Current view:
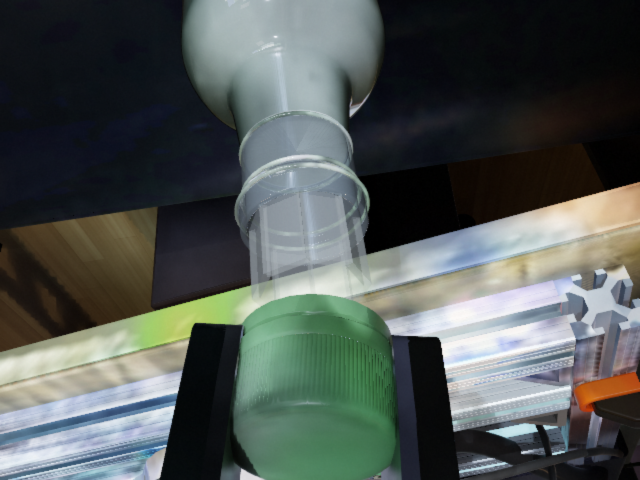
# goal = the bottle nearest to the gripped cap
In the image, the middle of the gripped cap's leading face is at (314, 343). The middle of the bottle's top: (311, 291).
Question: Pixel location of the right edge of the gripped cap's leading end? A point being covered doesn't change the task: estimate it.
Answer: (392, 341)

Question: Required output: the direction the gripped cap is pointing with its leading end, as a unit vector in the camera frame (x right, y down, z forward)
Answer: [0.02, -0.70, 0.71]

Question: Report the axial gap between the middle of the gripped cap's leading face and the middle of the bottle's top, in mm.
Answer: 10.1 mm

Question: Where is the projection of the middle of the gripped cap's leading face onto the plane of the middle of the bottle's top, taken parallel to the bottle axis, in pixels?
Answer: (309, 290)

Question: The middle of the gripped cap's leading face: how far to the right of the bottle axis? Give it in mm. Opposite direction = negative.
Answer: -0.4

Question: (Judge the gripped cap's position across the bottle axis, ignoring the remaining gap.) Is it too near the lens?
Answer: Yes

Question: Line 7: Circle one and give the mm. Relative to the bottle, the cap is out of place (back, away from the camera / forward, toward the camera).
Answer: Forward, toward the camera, 0.6 mm

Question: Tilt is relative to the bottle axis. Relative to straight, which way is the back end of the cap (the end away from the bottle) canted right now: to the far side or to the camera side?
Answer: Camera side

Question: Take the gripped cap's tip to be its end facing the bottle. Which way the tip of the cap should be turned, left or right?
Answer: It should be turned to the left.

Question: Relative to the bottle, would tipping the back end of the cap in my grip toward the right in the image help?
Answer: Yes

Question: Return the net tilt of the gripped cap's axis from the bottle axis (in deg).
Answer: 11°
